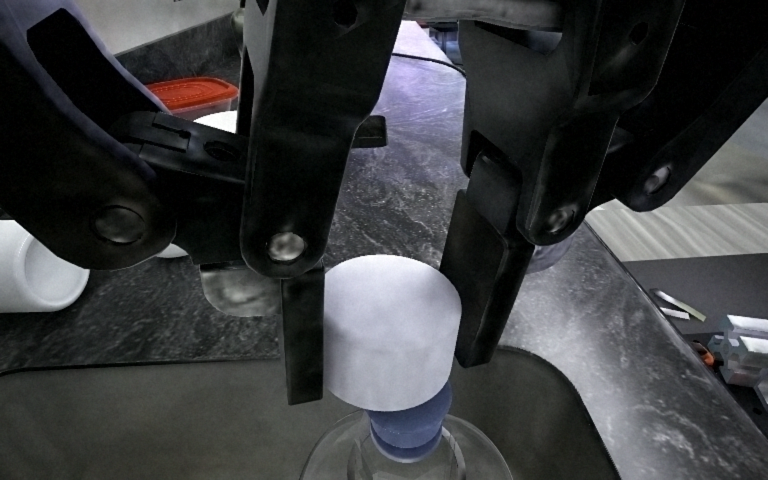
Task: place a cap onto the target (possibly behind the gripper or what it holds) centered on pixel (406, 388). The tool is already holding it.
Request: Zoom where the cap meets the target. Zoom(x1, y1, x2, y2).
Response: zoom(310, 220, 570, 480)
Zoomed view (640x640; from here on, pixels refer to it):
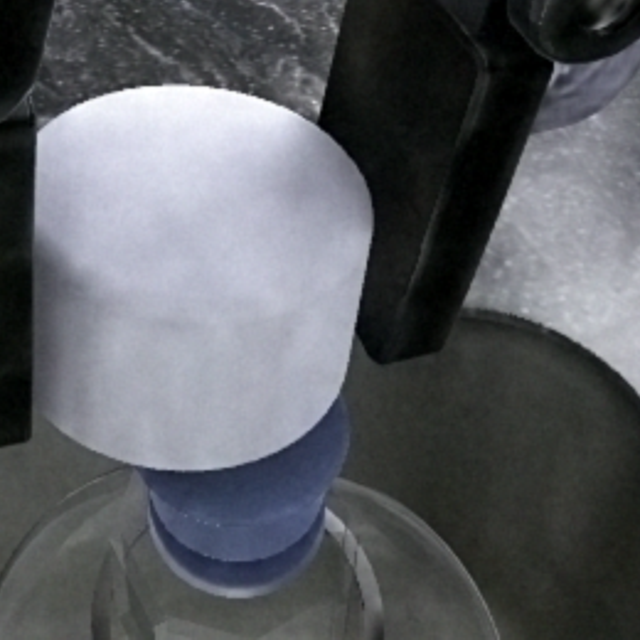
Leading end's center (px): (178, 326)
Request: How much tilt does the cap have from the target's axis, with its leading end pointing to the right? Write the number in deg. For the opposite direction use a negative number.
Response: -6
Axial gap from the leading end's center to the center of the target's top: 5 mm
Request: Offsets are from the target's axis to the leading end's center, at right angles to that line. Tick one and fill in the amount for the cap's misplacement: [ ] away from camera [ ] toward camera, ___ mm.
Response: Away from camera, 6 mm
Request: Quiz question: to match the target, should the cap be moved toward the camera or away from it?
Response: Toward it
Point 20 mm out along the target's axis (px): (236, 259)
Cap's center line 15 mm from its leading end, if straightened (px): (173, 208)
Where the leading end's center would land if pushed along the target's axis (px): (180, 360)
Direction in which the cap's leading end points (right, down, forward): [-0.07, 0.86, 0.50]
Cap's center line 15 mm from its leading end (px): (190, 201)
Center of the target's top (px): (236, 415)
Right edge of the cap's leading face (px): (346, 335)
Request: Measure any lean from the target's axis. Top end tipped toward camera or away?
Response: away
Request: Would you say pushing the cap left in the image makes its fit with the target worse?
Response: Yes
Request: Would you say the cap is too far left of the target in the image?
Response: Yes
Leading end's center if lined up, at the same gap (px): (236, 380)
